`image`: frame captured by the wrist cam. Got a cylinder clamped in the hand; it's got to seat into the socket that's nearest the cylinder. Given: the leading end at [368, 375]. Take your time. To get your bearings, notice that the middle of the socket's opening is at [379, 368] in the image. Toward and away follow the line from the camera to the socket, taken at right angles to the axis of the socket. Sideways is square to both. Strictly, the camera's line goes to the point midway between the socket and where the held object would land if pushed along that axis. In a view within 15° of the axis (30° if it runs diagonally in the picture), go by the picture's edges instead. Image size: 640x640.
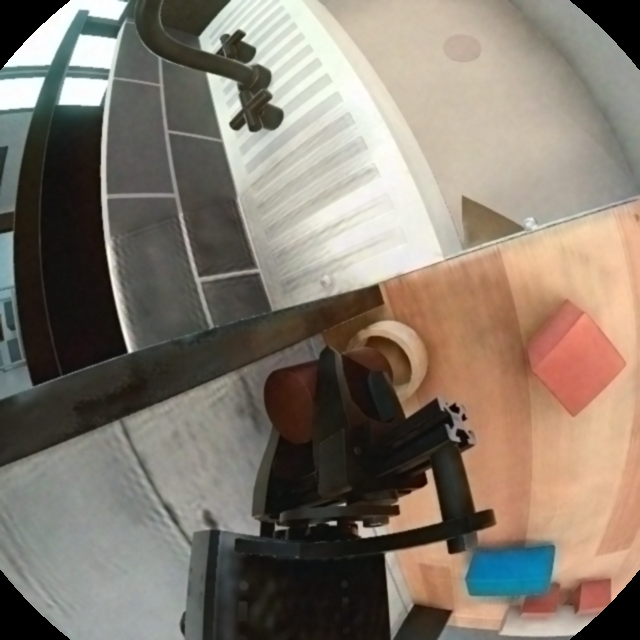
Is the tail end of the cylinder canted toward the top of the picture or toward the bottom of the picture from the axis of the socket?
Up

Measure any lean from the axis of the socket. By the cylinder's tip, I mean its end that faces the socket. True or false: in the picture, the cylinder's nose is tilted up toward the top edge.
False

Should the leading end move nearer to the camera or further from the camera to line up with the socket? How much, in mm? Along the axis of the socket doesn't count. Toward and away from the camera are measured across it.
3.2 mm nearer
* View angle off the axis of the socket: 33.4°
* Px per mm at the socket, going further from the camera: 1.7
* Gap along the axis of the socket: 5.9 mm
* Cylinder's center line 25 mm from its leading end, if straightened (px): [340, 398]
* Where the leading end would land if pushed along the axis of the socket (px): [373, 370]
